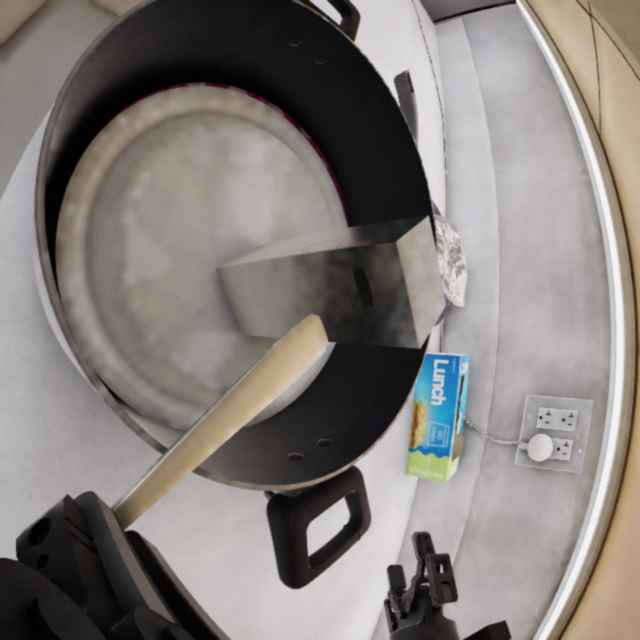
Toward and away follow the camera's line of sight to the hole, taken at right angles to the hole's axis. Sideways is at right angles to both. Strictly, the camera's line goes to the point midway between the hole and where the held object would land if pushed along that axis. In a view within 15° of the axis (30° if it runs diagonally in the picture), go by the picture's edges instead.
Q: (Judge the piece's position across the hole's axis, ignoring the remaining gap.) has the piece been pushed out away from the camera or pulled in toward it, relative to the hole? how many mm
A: pushed out away from the camera, 5.7 mm

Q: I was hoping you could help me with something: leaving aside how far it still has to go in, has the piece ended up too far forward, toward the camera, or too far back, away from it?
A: back

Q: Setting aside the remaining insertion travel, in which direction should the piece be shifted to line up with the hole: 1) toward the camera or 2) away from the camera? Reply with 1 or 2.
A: 1
